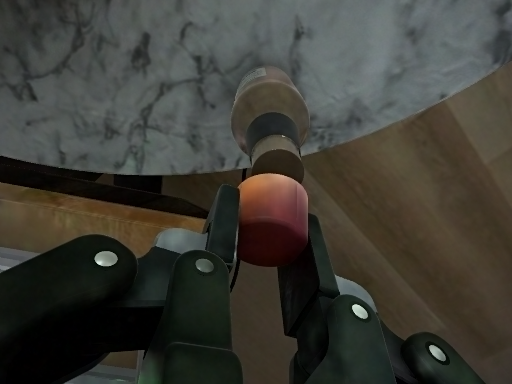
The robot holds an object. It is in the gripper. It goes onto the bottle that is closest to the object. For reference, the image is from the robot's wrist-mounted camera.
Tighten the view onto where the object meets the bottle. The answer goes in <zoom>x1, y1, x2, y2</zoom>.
<zoom>200, 130, 350, 280</zoom>
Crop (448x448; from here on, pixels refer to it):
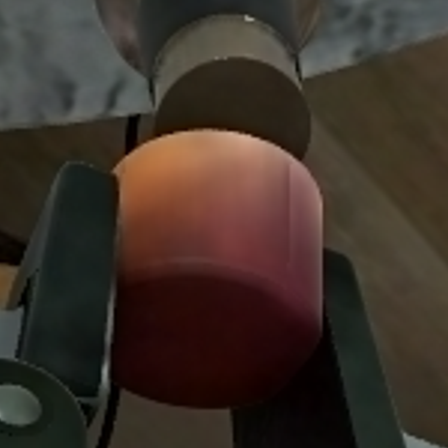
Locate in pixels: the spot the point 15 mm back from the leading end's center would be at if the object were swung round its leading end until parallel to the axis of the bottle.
x=217, y=277
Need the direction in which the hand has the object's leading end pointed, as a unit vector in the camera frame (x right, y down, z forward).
[0.09, -0.71, 0.70]
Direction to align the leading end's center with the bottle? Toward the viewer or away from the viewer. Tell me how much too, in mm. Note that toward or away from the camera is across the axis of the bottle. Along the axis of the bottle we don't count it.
Away, 1 mm
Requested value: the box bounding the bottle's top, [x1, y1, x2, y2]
[153, 56, 310, 202]
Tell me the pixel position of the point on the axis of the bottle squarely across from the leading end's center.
x=244, y=209
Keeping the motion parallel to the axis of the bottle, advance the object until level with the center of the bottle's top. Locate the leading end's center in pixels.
x=204, y=132
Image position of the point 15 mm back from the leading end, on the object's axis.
x=202, y=314
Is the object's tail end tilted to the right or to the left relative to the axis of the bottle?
Left
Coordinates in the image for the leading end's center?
x=211, y=209
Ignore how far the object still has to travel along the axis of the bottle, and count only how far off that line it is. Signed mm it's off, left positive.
4 mm
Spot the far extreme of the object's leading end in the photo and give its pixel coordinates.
x=225, y=279
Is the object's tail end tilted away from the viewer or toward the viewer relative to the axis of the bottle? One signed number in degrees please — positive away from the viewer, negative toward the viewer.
19
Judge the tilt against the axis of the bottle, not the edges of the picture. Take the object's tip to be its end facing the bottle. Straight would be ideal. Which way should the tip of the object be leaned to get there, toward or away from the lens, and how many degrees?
Away from the lens, 19°
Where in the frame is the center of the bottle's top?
x=232, y=132
